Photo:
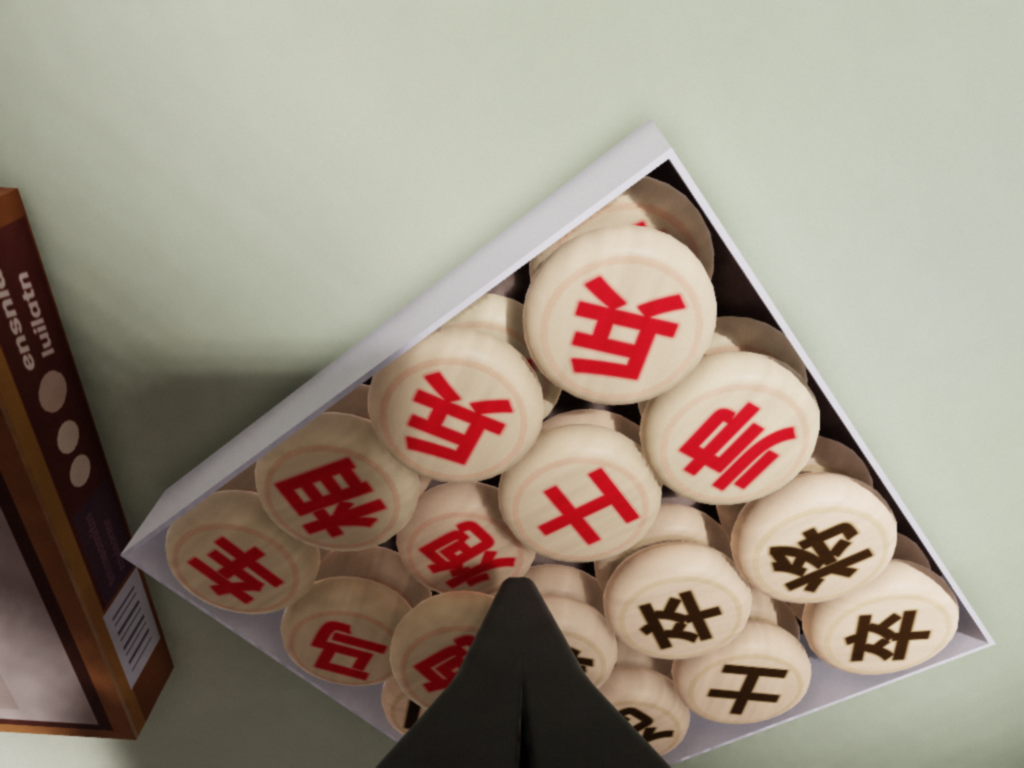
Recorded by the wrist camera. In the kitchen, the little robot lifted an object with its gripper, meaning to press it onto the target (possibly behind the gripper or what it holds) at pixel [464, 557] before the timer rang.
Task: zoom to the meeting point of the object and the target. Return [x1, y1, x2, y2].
[320, 438, 650, 768]
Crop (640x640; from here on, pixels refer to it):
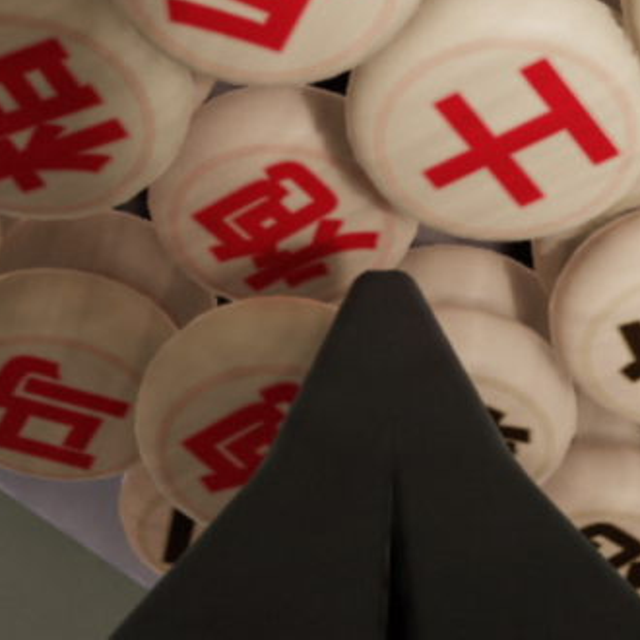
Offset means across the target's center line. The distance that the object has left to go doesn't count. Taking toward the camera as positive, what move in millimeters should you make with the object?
12.0 mm
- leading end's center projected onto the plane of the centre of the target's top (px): (291, 316)
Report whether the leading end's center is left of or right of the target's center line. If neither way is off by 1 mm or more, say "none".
right
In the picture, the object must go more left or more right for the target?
More left
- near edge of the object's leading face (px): (296, 286)
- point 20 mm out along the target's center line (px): (259, 408)
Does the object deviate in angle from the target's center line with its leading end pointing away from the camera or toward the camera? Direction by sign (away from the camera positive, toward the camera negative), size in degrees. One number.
7
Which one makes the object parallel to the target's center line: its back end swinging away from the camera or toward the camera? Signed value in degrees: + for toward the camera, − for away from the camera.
-7
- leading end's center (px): (284, 389)
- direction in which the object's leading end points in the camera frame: [0.02, -0.42, 0.91]
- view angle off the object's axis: 46 degrees
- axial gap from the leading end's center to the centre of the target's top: 8.7 mm
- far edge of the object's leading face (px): (273, 483)
